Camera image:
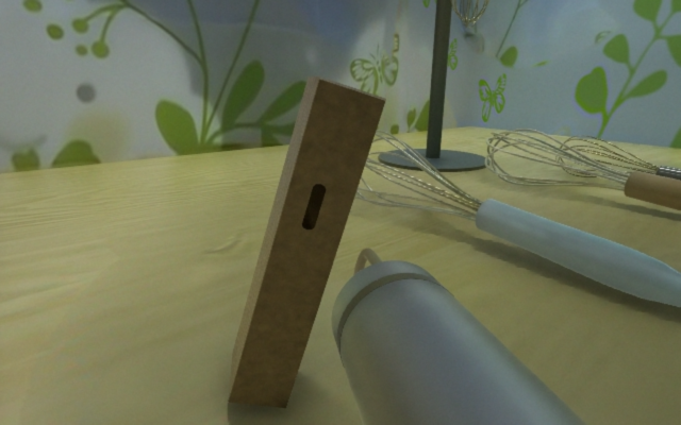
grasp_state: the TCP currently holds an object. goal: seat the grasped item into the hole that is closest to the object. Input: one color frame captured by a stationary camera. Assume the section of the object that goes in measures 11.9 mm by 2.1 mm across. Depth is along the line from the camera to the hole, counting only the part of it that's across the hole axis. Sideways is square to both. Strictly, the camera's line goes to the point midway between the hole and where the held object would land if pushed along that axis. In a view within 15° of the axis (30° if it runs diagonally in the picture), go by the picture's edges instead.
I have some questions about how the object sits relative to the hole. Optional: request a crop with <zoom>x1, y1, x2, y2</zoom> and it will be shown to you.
<zoom>250, 180, 480, 410</zoom>
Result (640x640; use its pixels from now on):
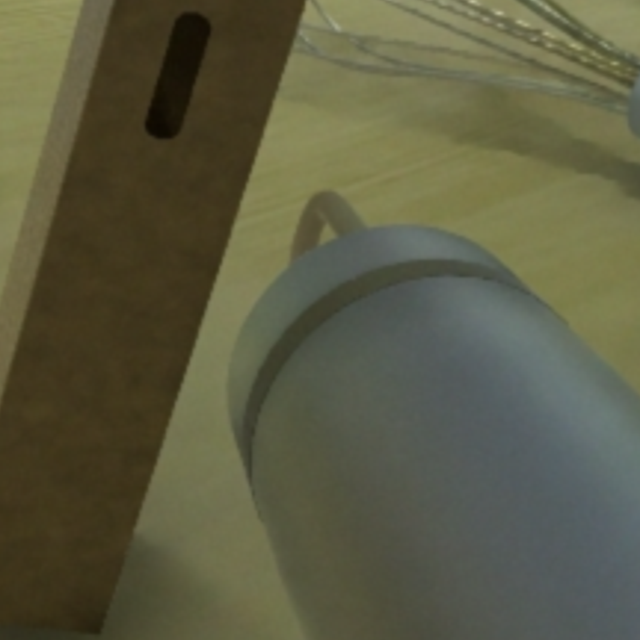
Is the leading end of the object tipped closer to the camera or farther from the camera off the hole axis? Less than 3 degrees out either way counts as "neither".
Farther
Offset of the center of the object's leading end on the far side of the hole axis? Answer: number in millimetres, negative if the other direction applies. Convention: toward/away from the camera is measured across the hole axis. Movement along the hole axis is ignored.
6.6
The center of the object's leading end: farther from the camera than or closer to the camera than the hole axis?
Farther
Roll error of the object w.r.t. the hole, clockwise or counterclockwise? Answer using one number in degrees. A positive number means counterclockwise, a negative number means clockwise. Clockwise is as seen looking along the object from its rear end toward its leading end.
6
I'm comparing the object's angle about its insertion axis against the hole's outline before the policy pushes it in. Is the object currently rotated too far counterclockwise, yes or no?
Yes.
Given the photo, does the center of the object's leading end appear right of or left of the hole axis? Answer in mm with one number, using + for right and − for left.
3.2
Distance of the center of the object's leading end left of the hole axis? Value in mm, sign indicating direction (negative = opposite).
-3.2
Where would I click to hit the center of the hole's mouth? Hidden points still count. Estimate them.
(177, 76)
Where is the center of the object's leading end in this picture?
(301, 242)
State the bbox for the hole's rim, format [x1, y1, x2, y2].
[145, 12, 210, 139]
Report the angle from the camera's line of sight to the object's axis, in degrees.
25
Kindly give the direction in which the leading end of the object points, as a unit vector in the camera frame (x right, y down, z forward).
[-0.18, -0.23, 0.96]
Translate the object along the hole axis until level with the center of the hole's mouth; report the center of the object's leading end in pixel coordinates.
(233, 117)
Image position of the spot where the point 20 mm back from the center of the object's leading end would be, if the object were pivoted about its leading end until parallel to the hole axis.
(377, 381)
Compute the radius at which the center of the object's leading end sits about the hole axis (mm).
7.3
